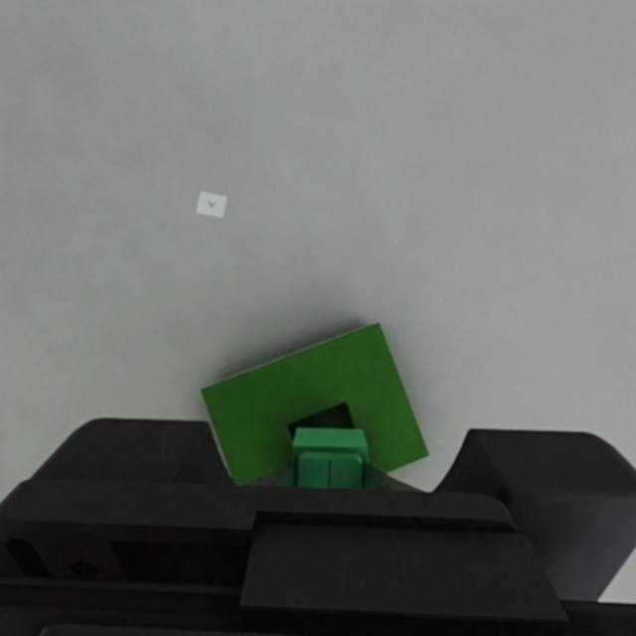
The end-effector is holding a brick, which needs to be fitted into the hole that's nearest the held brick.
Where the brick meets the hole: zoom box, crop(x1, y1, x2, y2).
crop(220, 390, 390, 560)
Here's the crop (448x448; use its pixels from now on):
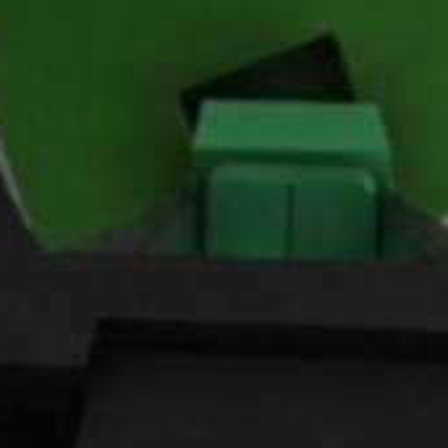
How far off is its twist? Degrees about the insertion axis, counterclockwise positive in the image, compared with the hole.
-21
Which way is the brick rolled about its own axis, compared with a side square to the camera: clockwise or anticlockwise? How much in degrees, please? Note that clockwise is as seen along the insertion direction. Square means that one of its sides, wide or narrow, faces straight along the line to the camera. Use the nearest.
clockwise, 2°
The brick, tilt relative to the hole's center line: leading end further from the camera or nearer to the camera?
nearer
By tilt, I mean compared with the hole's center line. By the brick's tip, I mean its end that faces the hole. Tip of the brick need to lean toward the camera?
No
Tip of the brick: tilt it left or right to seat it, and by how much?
Left by 7°
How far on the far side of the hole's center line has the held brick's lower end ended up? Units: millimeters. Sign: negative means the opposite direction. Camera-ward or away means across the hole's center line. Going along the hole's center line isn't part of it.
3.4
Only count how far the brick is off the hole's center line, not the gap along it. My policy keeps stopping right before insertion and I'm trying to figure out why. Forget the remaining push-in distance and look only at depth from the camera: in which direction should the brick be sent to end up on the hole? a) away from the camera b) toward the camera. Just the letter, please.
b
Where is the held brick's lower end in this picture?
(288, 185)
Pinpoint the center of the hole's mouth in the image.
(282, 146)
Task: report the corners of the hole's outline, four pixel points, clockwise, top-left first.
(169, 95), (333, 31), (395, 196), (230, 263)
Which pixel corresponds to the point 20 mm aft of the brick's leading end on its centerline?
(289, 247)
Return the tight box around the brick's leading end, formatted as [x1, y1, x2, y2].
[201, 99, 377, 270]
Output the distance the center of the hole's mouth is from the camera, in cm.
18.5 cm
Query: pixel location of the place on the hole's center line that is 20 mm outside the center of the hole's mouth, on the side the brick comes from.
(293, 182)
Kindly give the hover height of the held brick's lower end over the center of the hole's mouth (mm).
11.7 mm
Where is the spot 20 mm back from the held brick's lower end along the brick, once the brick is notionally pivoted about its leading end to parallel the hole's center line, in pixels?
(300, 230)
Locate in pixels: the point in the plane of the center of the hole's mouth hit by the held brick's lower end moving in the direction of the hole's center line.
(283, 164)
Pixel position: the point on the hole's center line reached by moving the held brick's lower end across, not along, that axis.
(288, 166)
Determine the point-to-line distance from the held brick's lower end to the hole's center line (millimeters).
3.5 mm
